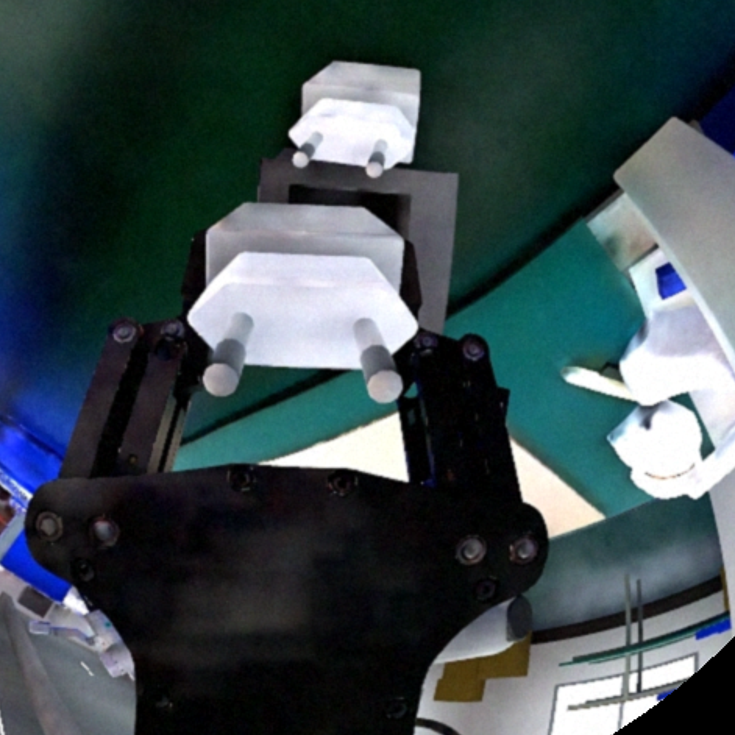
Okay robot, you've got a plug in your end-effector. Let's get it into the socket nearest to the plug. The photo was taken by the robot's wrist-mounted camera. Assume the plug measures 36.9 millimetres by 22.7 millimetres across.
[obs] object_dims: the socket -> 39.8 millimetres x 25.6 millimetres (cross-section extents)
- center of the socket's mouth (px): x=348, y=228
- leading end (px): x=302, y=242
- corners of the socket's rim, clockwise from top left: x=288, y=183, x=411, y=192, x=405, y=271, x=282, y=264
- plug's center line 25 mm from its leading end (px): x=302, y=262
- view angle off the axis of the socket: 9°
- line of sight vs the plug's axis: 11°

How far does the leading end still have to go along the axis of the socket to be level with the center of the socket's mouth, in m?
Hard to tell when looking along the axis: probably 0.0000 to 0.0130 m. A look from the side would help.
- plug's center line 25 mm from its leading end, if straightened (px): x=305, y=253
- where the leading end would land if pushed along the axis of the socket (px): x=302, y=240

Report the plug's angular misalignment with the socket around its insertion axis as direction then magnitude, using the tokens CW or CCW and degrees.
CCW 2

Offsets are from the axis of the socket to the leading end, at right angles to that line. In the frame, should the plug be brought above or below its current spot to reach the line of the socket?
Above

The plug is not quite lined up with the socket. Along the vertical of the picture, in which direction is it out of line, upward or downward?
Downward

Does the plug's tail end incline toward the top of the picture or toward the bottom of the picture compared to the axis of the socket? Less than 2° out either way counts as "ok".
down

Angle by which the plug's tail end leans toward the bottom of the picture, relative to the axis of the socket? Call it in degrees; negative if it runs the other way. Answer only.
5

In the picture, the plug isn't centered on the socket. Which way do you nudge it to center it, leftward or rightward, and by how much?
Rightward, 14.6 mm

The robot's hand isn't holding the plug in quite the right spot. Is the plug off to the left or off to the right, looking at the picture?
It's off to the left.
